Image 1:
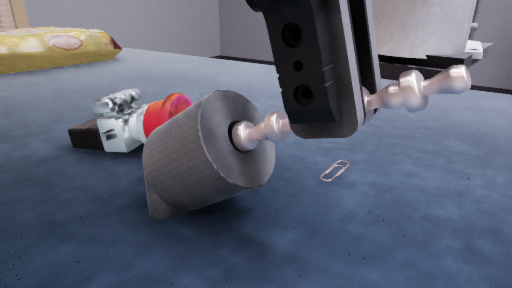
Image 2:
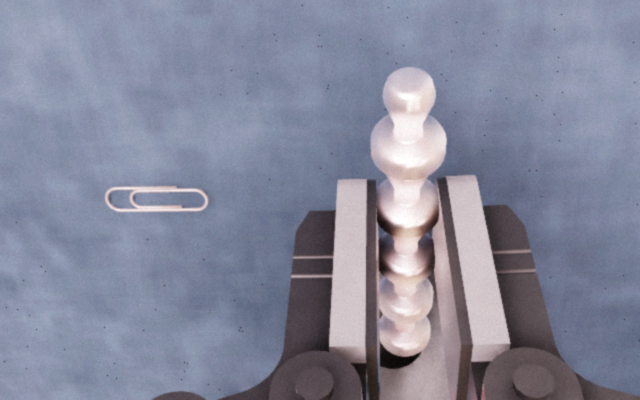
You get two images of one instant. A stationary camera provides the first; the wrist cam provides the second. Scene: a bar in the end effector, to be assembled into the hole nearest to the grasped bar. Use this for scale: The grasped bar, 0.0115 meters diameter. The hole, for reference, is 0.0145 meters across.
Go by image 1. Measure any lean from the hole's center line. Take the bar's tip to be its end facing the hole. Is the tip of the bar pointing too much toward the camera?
No

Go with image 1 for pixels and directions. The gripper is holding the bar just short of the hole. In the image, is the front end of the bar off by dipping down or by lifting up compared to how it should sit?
up

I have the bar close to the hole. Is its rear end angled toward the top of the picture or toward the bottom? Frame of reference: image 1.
Bottom

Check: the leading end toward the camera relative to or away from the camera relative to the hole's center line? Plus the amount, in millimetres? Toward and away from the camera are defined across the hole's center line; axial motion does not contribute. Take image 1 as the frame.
Toward, 2.7 mm

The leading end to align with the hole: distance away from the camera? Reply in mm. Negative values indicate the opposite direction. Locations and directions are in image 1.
+2.7
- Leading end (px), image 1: (241, 136)
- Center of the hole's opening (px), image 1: (241, 137)
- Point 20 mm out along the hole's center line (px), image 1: (279, 118)
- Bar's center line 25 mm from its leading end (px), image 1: (293, 123)
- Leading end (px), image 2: (404, 334)
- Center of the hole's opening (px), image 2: (392, 337)
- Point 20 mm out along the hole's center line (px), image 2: (387, 307)
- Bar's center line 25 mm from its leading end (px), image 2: (405, 278)
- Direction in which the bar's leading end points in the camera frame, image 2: [0.08, 0.59, 0.80]
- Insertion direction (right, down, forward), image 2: [0.14, 0.47, 0.87]
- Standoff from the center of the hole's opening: 2.3 mm
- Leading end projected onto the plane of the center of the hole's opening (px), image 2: (404, 337)
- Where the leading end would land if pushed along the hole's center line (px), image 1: (237, 138)

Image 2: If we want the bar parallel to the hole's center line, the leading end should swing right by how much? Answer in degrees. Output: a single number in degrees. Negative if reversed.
+4

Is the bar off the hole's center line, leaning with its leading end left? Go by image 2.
Yes
